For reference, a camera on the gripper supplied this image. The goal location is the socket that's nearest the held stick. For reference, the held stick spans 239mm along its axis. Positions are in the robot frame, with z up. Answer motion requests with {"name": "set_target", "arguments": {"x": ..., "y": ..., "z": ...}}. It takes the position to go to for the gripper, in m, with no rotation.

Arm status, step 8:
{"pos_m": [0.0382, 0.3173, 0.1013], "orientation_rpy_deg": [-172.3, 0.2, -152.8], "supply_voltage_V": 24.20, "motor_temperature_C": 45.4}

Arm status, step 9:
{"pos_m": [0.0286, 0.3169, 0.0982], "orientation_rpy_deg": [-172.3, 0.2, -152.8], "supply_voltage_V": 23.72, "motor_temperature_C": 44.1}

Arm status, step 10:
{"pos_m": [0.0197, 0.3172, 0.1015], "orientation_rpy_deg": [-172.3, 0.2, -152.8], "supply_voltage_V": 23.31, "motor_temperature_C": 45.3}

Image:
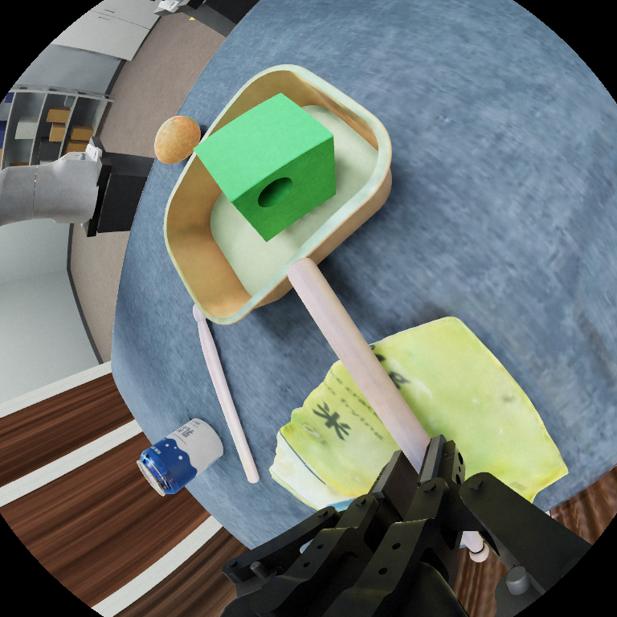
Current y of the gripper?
0.3172
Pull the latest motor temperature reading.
45.3 C
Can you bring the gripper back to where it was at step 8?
{"name": "set_target", "arguments": {"x": 0.0382, "y": 0.3173, "z": 0.1013}}
